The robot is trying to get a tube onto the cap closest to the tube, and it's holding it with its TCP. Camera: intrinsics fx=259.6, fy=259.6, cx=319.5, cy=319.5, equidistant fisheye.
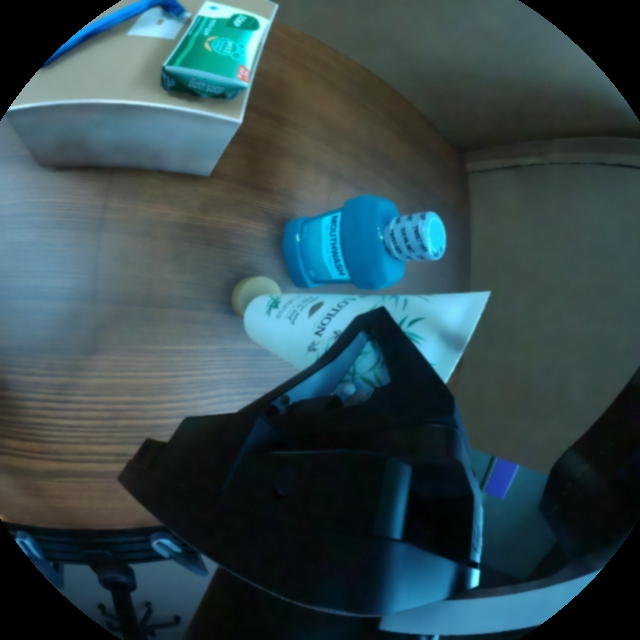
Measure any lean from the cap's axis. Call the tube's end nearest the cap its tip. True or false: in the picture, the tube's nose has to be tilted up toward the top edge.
True

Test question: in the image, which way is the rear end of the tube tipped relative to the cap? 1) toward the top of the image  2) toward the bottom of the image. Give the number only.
1

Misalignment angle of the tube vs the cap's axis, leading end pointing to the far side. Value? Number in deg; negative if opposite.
4

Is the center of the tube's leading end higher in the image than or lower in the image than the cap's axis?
Lower

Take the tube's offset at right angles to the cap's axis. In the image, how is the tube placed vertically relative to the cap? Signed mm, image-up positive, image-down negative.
-17 mm

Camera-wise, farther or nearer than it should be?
Farther
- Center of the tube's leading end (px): (267, 319)
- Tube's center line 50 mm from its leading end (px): (291, 324)
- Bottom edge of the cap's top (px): (256, 324)
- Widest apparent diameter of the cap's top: 49 px
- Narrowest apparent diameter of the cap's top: 44 px
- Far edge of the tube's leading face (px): (289, 323)
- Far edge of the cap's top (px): (282, 305)
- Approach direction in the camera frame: [-0.59, -0.11, 0.80]
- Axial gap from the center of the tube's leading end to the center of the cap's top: 7 mm
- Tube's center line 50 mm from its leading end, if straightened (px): (294, 326)
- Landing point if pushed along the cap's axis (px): (264, 318)
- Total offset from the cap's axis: 18 mm
